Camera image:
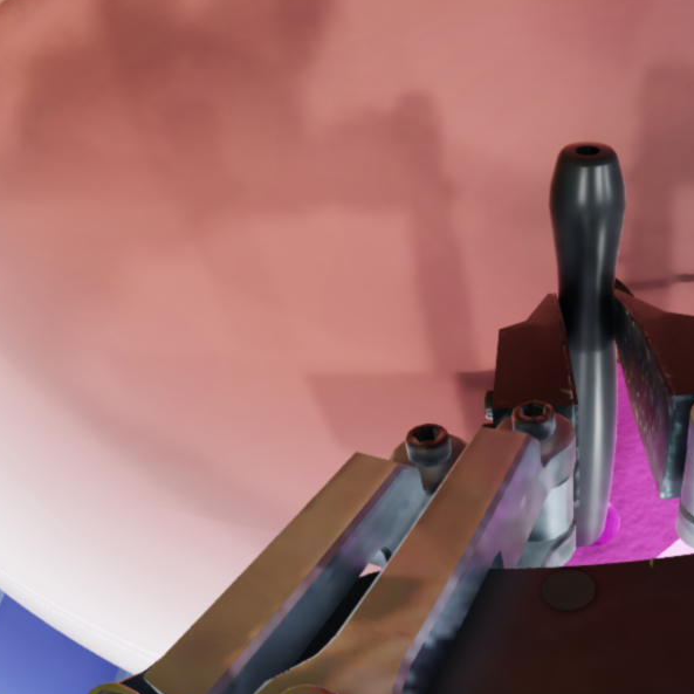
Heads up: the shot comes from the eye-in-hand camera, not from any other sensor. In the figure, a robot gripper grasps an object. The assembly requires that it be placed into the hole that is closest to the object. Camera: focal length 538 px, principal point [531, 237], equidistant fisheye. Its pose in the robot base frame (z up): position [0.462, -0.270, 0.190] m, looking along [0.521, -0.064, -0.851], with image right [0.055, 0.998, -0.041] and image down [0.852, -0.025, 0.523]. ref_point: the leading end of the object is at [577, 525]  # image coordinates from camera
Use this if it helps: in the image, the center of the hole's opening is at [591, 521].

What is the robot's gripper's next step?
Shift the object 5 mm right and 4 mm away from the camera. Then slide it straight in.
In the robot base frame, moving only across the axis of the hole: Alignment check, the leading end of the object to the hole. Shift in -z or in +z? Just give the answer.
-z
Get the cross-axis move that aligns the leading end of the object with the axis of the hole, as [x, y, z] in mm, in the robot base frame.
[0.0, 5.2, -3.6]
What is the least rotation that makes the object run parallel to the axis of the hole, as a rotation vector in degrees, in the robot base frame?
[0, 0, 0]
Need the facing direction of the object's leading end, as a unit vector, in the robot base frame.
[1.00, -0.01, 0.00]
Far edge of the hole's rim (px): [592, 497]
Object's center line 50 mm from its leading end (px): [580, 448]
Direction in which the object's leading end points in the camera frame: [0.05, 0.85, 0.52]
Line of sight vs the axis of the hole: 28 degrees
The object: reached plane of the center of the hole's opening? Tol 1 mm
No
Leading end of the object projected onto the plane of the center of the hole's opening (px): [577, 529]
